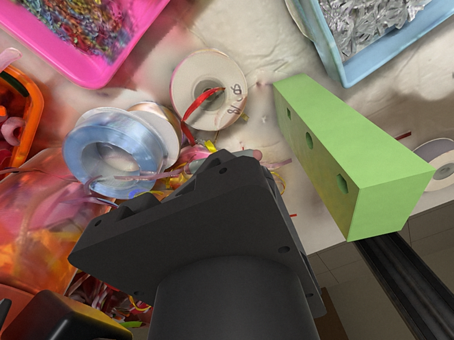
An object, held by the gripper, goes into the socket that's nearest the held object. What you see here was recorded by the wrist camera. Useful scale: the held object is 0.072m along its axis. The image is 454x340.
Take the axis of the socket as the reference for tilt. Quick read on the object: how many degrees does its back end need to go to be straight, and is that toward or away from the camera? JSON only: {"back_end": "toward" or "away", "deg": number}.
{"back_end": "toward", "deg": 22}
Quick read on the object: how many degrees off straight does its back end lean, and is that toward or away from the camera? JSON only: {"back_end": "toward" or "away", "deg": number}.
{"back_end": "away", "deg": 22}
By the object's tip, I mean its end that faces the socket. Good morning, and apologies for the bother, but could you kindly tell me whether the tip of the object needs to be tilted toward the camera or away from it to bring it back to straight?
Away
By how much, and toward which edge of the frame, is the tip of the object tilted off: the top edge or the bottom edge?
5° toward the bottom edge
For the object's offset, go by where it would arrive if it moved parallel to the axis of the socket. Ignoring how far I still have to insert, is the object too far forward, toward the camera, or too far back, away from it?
It's too far back.
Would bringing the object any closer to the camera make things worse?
No
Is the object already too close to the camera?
No
